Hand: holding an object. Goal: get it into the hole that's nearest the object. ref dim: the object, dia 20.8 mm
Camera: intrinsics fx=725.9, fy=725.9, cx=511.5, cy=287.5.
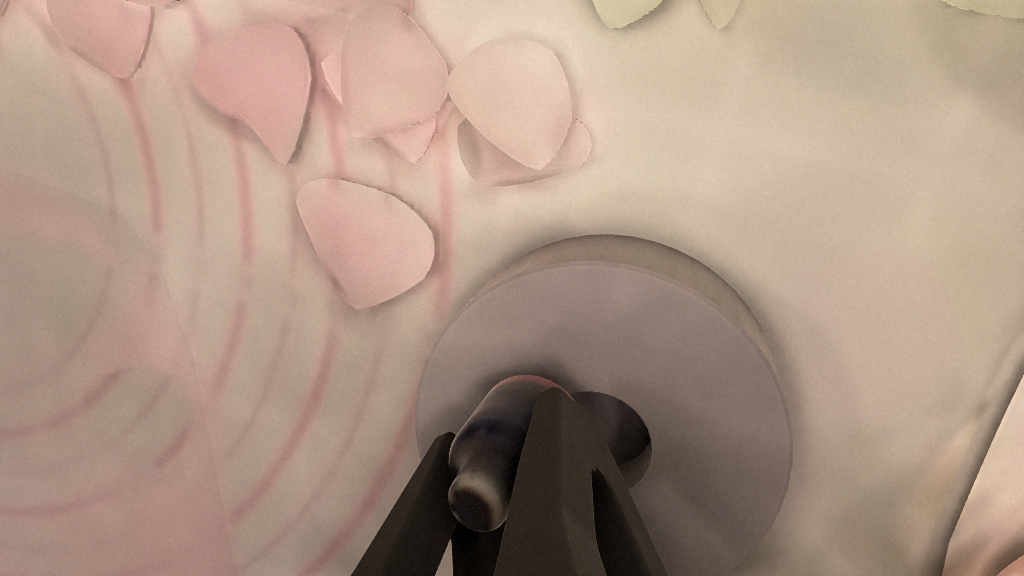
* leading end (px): [532, 425]
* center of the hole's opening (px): [592, 445]
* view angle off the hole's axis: 28.6°
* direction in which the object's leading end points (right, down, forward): [0.30, -0.21, 0.93]
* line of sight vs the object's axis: 28.2°
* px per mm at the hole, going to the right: 5.2
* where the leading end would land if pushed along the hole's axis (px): [536, 416]
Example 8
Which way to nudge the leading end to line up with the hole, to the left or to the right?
right
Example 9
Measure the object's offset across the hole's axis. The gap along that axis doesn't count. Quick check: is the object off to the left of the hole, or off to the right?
It's off to the left.
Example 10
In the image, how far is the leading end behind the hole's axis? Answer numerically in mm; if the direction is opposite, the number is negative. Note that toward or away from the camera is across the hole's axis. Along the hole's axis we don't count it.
-1.4
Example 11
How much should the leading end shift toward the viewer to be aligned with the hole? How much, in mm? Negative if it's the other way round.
-1.4
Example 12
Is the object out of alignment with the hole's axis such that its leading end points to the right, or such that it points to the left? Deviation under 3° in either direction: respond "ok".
right
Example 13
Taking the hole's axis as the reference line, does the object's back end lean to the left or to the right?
left
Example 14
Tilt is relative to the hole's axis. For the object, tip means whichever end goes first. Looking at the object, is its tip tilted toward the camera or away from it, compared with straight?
away
